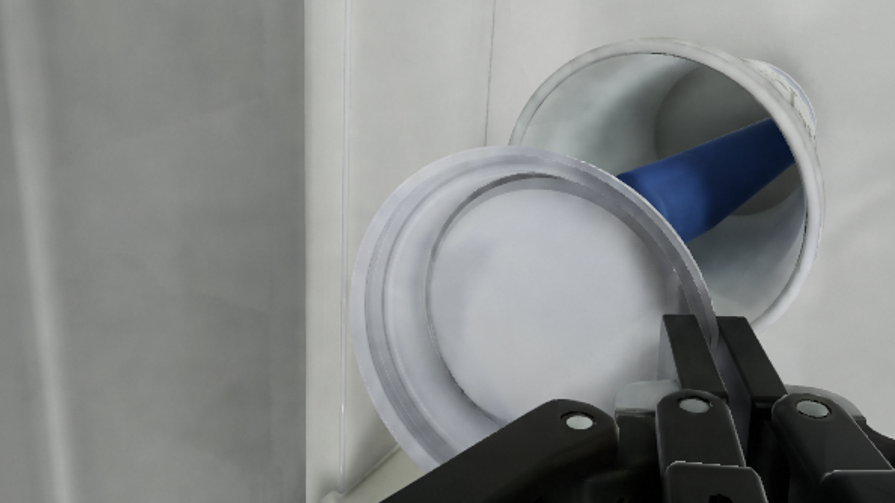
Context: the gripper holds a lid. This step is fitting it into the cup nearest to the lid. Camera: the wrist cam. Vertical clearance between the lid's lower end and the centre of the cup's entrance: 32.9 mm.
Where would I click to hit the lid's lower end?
(551, 315)

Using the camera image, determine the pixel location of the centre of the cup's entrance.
(646, 206)

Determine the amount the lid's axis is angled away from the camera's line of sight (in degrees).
30

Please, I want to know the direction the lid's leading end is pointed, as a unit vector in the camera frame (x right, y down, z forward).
[0.38, -0.19, 0.91]

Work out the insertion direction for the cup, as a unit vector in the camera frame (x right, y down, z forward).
[0.43, -0.23, 0.87]

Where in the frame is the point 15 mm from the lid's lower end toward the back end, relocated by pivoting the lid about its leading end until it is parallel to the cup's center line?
(524, 339)

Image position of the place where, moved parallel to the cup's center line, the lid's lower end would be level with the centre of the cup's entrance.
(599, 273)

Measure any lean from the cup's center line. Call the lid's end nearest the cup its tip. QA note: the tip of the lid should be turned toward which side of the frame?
Right

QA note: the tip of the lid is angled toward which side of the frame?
Left

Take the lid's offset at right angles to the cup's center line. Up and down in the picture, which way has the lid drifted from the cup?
Down

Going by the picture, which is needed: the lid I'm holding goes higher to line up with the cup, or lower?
higher

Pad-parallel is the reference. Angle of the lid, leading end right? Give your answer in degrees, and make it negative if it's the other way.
21

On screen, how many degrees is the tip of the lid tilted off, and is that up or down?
2°, down

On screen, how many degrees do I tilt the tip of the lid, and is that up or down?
2°, up
